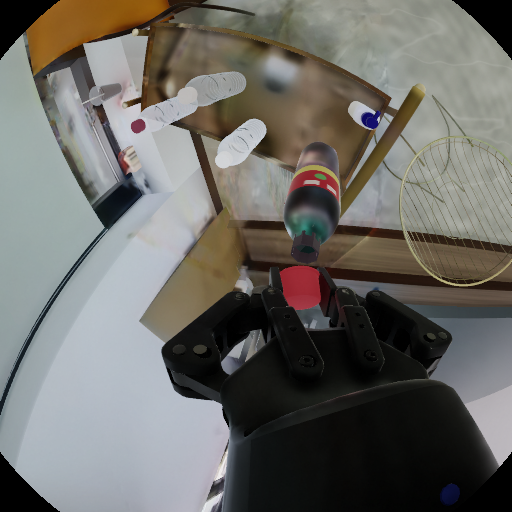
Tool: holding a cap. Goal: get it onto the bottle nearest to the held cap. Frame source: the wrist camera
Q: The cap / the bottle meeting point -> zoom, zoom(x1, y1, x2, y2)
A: zoom(240, 210, 360, 330)
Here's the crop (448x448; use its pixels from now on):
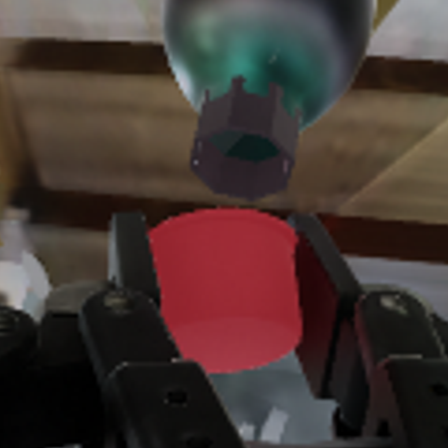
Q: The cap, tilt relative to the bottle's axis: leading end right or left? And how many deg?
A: left, 14°
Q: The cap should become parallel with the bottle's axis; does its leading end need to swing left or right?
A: right
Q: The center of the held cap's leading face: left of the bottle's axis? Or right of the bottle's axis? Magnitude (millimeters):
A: left, 1.6 mm
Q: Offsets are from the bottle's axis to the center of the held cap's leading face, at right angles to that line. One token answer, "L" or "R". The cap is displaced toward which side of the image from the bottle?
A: L
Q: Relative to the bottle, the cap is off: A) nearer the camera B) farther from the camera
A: A
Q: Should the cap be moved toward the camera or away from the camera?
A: away from the camera
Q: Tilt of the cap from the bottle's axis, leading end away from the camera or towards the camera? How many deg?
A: towards, 7°
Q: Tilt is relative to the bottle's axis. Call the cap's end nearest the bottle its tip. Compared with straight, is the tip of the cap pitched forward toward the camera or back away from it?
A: The tip is pitched forward toward the camera.
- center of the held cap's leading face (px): (217, 250)
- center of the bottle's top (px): (240, 165)
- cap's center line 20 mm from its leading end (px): (223, 342)
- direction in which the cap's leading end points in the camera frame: [0.03, -0.82, 0.57]
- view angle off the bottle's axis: 47°
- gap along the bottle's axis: 33.7 mm
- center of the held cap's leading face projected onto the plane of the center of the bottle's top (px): (239, 134)
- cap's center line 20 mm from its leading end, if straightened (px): (200, 334)
